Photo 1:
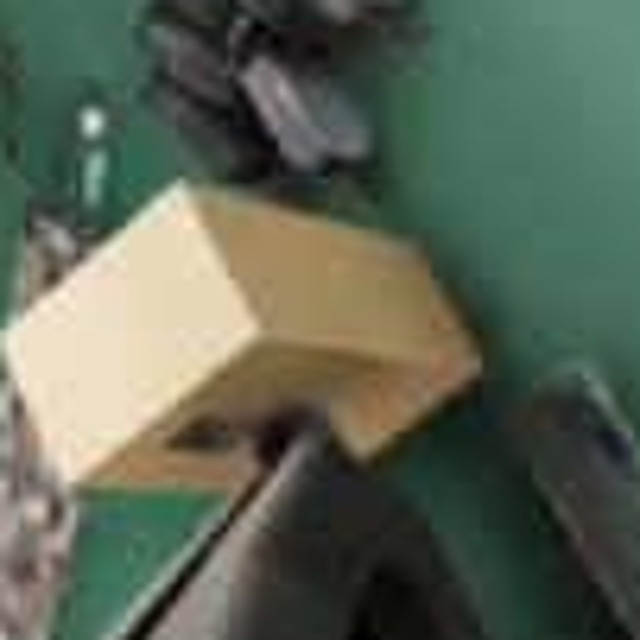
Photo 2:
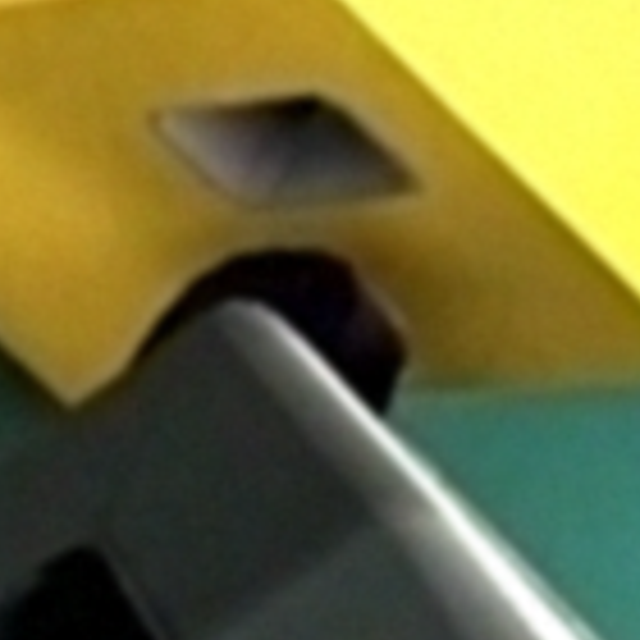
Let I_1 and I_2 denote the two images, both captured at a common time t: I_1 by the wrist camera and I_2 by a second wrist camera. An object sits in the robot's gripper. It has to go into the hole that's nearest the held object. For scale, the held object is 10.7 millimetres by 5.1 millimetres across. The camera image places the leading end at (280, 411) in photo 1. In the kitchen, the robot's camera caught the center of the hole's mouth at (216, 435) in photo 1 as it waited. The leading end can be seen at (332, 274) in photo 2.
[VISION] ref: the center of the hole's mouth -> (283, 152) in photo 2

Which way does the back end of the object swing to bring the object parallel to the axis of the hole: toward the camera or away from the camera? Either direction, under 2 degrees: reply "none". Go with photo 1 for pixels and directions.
toward
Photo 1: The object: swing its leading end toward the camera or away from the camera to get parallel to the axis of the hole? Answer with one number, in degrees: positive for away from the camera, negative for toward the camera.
3
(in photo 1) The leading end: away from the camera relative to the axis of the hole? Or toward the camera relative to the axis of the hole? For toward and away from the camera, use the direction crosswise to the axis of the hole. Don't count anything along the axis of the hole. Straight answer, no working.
toward
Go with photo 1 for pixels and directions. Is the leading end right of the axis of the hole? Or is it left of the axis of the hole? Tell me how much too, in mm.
right, 6.3 mm
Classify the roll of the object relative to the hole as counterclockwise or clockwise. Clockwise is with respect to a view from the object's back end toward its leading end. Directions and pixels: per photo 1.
clockwise
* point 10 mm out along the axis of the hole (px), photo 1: (262, 525)
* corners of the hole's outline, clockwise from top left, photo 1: (159, 449), (202, 415), (271, 421), (229, 453)
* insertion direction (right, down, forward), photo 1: [-0.43, -0.77, 0.48]
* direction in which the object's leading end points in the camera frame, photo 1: [-0.44, -0.79, 0.43]
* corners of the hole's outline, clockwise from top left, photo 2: (146, 116), (326, 93), (425, 190), (242, 208)
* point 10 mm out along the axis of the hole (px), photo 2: (158, 360)
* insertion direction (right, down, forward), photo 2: [0.48, -0.78, 0.40]
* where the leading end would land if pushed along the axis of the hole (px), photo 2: (345, 252)
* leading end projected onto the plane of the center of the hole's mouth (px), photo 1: (274, 401)
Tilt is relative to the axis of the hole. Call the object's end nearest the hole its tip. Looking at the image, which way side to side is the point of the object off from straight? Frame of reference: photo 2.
Right
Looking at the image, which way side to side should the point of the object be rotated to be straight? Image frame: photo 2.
Left
